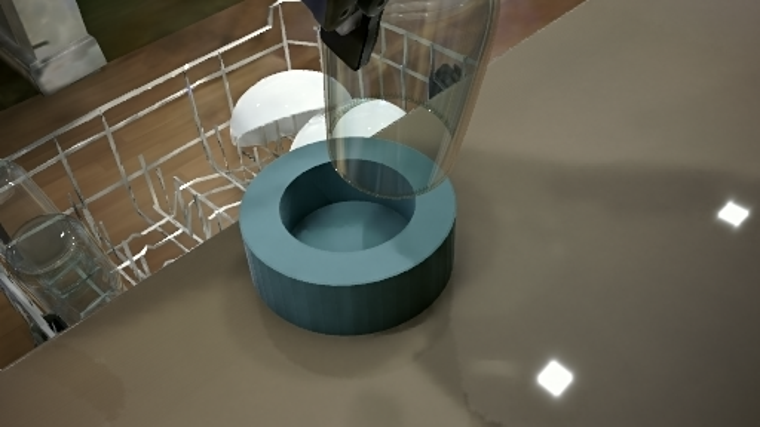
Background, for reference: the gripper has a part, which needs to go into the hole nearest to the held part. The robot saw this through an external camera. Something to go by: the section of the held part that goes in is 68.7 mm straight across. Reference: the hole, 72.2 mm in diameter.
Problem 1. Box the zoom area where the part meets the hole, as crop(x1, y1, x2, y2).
crop(120, 0, 510, 390)
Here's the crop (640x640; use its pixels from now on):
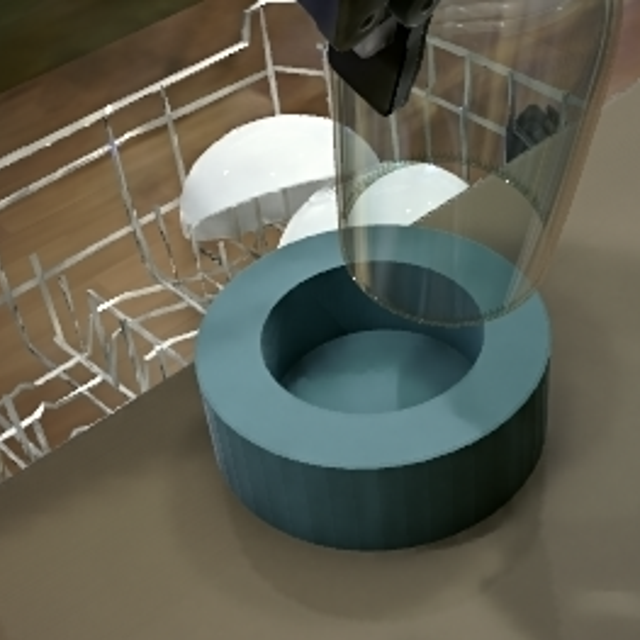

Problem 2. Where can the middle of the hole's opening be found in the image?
[372, 332]

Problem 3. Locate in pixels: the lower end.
[445, 239]

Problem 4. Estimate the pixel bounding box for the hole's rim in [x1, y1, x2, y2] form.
[260, 261, 484, 414]

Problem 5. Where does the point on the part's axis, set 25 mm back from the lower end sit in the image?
[453, 186]

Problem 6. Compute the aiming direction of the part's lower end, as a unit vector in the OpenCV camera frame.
[-0.07, 0.54, 0.84]

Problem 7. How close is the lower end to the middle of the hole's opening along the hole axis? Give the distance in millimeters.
31.6 mm

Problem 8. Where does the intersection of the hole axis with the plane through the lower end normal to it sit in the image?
[365, 256]

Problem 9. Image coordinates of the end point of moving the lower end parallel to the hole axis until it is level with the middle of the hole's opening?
[448, 316]

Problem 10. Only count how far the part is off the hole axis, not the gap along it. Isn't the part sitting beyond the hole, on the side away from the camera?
Yes

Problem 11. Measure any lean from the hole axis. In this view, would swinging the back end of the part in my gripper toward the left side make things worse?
No

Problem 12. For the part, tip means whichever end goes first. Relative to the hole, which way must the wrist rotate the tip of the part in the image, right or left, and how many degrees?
Right, 6 degrees

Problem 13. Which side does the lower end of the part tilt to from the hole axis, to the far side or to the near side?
far side

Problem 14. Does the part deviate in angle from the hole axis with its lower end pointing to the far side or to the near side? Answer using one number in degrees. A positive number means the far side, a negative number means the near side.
+14
